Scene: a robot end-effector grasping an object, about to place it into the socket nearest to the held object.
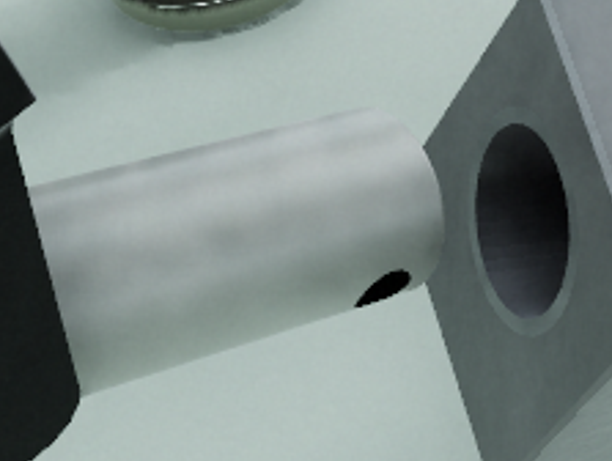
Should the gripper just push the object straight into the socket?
Not yet. Swing the object's back end 9° up in the image and 12° away from the camera, pivoting on its leading end. Move the object 2.4 mm down in the image and 3.0 mm towards the camera. Then guide it straight in.

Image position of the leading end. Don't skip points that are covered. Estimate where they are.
(385, 199)

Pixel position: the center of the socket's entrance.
(520, 221)

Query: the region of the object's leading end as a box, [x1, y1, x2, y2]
[326, 105, 447, 291]

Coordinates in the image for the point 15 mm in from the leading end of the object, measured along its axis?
(206, 249)

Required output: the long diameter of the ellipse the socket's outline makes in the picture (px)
196

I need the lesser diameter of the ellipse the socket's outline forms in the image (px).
93

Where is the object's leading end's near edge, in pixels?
(443, 190)

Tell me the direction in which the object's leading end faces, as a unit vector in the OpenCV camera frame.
[0.70, -0.23, 0.68]

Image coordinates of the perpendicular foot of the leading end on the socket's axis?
(406, 231)

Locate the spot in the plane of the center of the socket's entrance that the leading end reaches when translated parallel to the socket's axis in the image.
(498, 190)
